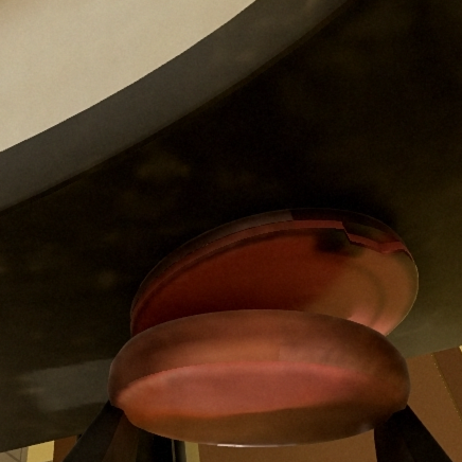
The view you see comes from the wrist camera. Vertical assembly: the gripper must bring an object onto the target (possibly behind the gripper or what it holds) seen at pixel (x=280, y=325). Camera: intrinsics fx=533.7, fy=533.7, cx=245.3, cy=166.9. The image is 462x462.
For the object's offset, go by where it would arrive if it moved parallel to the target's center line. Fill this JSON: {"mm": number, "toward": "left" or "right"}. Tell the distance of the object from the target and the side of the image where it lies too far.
{"mm": 6.5, "toward": "left"}
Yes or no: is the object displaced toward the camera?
Yes
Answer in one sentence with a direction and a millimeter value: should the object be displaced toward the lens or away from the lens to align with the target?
It should be displaced 5.3 mm away from the lens.
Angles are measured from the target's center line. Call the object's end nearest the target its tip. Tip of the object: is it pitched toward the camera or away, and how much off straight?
Toward, 4°
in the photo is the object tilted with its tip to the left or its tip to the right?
right
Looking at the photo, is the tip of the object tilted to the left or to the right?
To the right.
